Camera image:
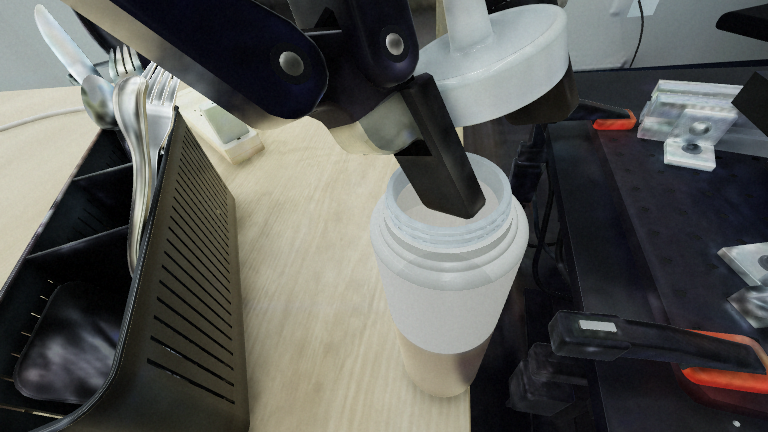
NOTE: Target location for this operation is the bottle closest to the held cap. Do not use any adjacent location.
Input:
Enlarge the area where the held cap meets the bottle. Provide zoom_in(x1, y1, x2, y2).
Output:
zoom_in(250, 0, 590, 340)
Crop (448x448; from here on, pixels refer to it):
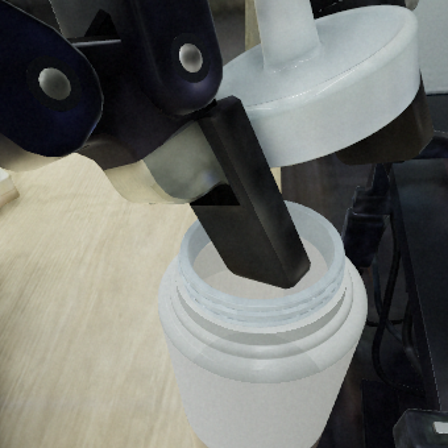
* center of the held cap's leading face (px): (303, 112)
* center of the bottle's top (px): (258, 244)
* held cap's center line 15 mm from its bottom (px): (287, 31)
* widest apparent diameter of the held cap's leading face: 220 px
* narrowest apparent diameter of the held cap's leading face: 83 px
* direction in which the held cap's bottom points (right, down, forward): [0.40, 0.67, 0.62]
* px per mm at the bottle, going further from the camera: 3.2
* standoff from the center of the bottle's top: 19.2 mm
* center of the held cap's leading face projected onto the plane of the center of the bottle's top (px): (294, 192)
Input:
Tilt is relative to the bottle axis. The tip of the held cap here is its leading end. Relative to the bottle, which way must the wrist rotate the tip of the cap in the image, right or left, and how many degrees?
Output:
Left, 16 degrees
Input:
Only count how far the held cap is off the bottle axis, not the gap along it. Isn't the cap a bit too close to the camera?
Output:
No
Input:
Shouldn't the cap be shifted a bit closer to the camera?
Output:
Yes
